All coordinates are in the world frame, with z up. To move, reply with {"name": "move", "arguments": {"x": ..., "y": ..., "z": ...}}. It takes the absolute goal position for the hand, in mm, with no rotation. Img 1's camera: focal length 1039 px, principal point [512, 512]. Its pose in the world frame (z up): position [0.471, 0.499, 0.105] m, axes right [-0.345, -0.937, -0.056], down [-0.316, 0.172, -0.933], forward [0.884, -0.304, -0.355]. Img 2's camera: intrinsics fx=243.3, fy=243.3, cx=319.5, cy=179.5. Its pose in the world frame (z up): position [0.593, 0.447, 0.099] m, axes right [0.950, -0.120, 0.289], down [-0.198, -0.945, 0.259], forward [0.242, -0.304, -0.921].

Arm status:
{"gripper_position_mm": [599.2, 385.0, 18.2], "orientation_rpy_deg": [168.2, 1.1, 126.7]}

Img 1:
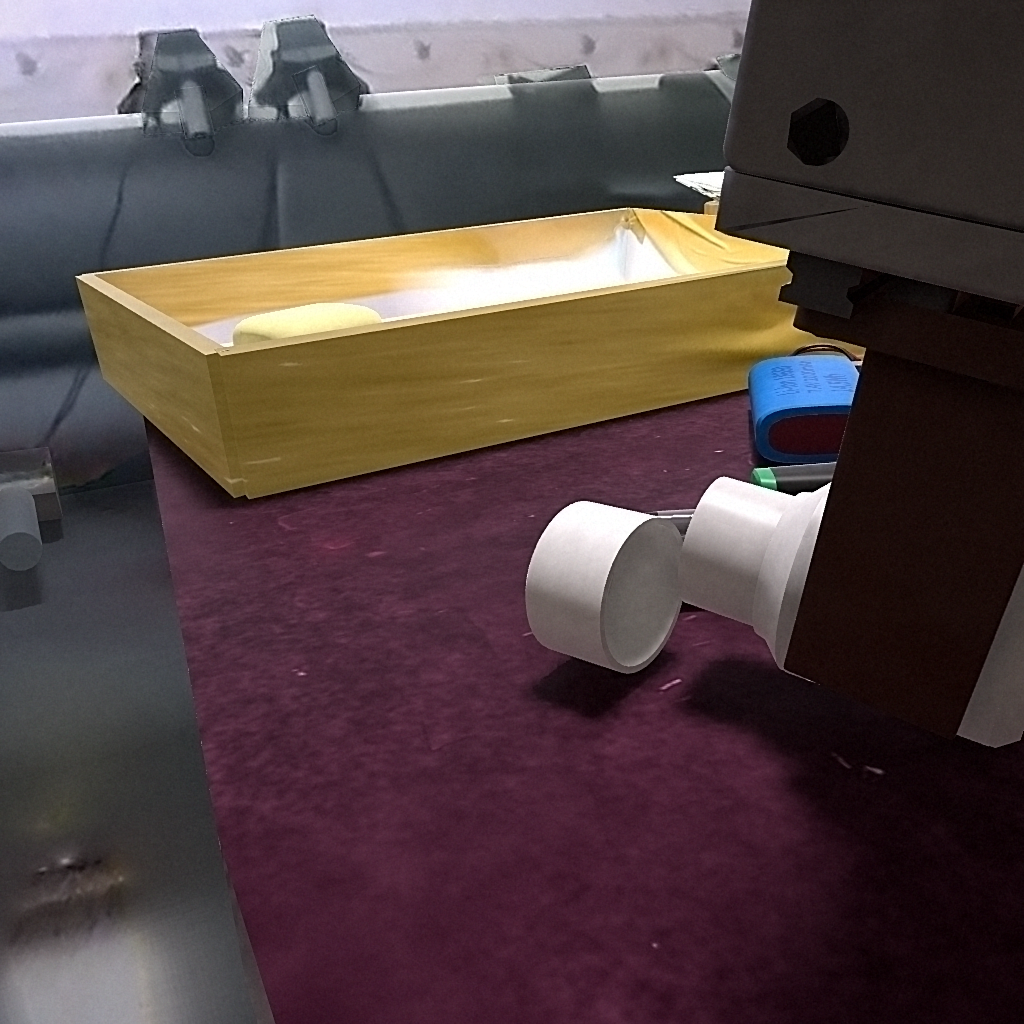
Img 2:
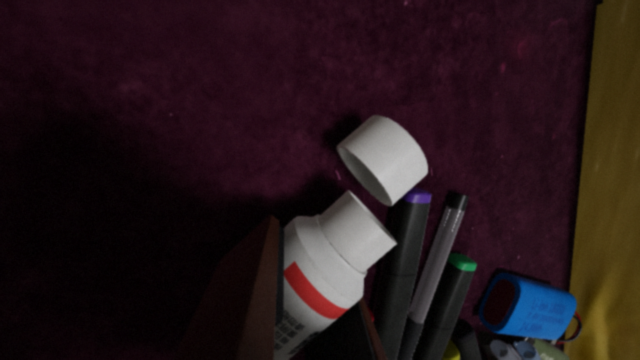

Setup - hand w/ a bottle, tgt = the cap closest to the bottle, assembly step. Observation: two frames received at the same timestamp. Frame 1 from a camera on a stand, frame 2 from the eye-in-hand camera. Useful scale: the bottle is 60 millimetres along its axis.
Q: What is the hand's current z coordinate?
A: 18.2 mm
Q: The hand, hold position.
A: {"name": "move", "arguments": {"x": 599.2, "y": 385.0, "z": 18.2}}
